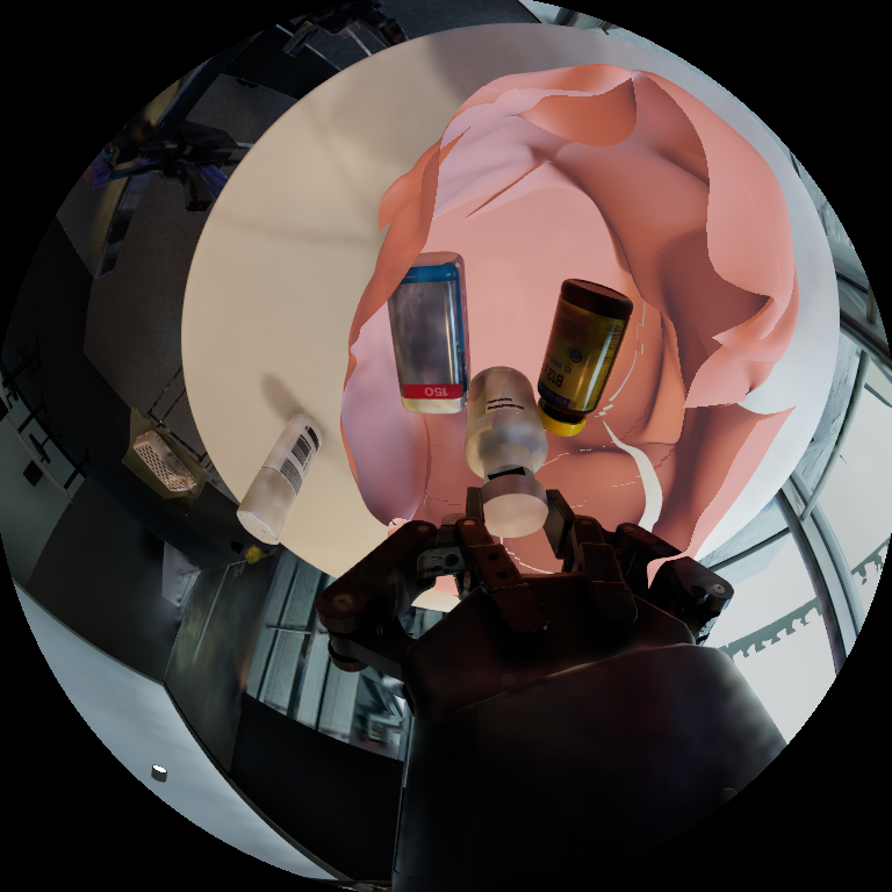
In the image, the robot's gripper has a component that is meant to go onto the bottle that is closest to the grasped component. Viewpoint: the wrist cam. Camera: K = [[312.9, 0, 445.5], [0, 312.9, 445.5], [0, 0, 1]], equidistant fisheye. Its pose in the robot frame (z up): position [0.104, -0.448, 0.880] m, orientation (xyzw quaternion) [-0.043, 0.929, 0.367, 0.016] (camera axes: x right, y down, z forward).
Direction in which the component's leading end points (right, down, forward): [0.09, -0.63, 0.77]
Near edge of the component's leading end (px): (509, 474)
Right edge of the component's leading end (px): (546, 495)
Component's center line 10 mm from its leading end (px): (512, 513)
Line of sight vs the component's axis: 49°
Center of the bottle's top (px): (509, 482)
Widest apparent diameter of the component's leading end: 69 px
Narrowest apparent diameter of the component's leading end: 46 px

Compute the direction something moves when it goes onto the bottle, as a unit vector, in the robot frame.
[0.00, 0.00, -1.00]

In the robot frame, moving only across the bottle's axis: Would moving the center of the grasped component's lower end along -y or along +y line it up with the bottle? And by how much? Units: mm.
+y, 2 mm
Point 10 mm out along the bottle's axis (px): (511, 495)

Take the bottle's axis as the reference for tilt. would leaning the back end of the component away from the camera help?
yes

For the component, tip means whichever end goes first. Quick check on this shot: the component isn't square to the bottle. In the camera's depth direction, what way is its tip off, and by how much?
Away from the camera, 4°
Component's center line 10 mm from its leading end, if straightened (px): (512, 514)
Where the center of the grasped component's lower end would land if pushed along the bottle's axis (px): (509, 480)

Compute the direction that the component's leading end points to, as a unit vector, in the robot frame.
[-0.03, 0.06, -1.00]
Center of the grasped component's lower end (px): (511, 499)
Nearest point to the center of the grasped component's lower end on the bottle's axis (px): (511, 501)

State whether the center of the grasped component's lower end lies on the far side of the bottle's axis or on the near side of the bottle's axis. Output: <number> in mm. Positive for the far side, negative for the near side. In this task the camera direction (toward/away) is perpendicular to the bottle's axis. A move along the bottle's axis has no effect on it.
-2

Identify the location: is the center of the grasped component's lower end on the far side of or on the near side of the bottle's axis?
Near side
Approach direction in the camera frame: [0.06, -0.68, 0.73]
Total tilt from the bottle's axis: 4°
